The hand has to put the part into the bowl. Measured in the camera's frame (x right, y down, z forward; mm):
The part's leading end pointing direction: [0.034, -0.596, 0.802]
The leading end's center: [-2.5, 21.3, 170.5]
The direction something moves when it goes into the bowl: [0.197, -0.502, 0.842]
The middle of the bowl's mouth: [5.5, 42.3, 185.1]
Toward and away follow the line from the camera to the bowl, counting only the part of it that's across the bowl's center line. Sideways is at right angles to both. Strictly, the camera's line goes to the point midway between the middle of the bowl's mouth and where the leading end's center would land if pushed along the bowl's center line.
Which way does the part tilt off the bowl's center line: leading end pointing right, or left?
Left
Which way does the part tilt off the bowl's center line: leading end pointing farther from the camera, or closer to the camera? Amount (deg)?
4 deg closer
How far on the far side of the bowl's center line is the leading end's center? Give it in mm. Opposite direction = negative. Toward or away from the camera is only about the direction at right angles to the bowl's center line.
-23
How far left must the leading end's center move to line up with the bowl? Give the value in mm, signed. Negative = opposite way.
-13
